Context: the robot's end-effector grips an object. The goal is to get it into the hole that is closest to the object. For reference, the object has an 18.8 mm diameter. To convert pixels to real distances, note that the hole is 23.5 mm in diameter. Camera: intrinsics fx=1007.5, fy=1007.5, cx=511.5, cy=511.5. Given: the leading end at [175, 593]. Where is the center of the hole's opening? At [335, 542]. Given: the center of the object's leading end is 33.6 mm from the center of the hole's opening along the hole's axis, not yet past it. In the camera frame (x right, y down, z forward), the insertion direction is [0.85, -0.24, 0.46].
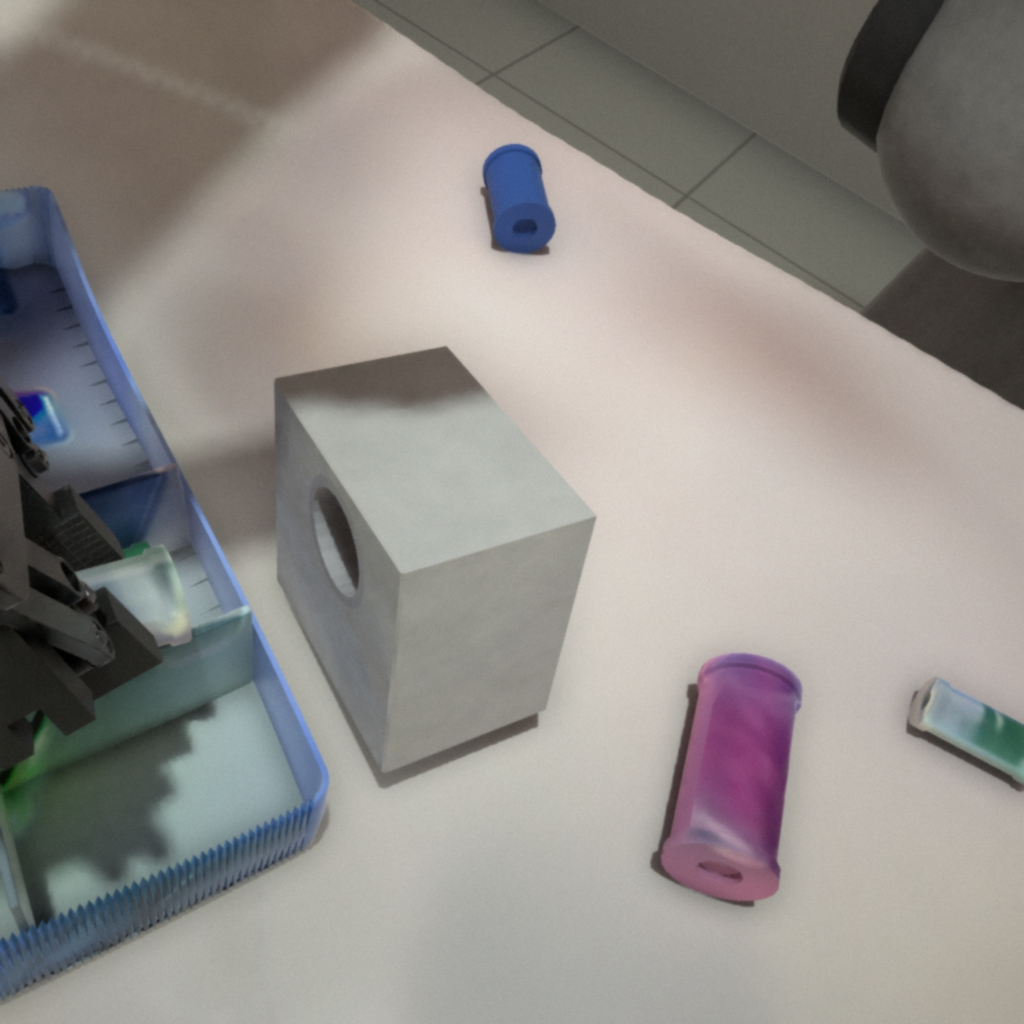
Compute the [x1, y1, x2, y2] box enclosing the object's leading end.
[159, 544, 191, 641]
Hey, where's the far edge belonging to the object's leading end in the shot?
[168, 594]
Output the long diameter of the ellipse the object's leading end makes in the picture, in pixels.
101 px
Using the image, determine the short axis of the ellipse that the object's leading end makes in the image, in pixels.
15 px
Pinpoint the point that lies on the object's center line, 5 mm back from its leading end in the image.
[148, 600]
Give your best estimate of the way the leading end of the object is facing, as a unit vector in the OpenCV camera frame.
[0.85, -0.25, 0.45]
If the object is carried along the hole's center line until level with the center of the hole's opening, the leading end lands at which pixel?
[342, 546]
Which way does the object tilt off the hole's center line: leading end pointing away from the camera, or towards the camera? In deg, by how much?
0°
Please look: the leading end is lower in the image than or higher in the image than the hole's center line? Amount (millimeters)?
lower, 1.3 mm
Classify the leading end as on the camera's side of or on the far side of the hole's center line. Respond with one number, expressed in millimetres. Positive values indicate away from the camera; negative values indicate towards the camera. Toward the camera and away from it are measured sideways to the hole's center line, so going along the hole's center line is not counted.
-3.6
